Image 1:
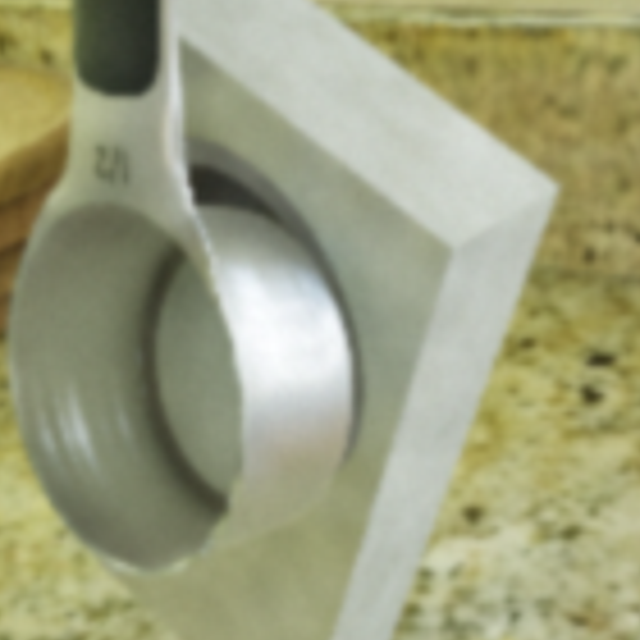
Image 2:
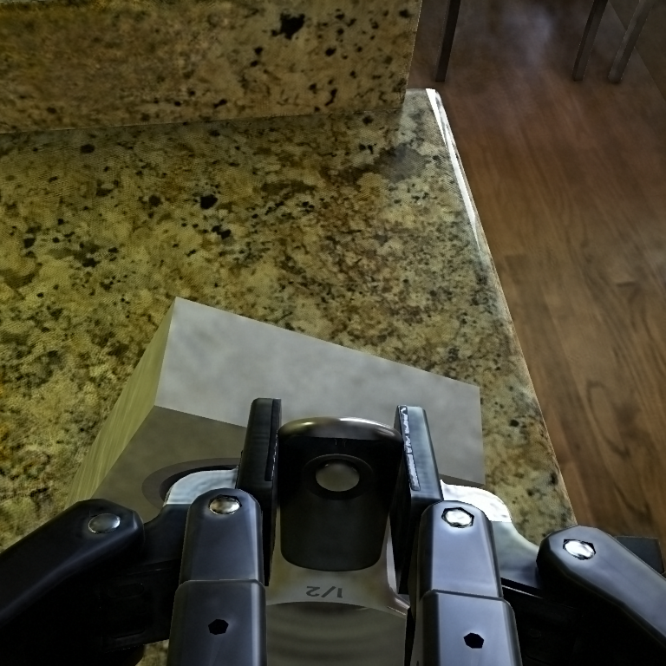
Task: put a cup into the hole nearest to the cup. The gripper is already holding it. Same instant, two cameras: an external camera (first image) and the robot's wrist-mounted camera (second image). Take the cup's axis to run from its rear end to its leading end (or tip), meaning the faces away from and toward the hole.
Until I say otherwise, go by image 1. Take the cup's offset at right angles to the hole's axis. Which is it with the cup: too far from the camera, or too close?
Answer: Too close to the camera, 18.5 mm.

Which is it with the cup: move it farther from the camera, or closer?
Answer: Move it farther from the camera, 18.5 mm.

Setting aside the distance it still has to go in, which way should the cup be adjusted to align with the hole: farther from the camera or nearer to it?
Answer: Farther

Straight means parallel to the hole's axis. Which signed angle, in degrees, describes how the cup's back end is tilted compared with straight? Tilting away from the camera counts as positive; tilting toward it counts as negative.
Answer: -10°

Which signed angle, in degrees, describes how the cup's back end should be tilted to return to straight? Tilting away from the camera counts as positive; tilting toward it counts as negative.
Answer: +10°

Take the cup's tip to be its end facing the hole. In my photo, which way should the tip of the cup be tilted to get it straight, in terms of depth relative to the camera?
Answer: Toward the camera

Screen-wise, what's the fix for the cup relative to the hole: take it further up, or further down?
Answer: Take it further up on the screen.

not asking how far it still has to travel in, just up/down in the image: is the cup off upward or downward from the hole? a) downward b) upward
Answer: a

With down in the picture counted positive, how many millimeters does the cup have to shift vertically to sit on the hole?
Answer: -10.4 mm

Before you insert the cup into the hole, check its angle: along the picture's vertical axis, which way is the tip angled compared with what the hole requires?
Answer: Down

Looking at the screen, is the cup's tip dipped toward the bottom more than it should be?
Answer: Yes

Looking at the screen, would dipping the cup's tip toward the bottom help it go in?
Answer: No
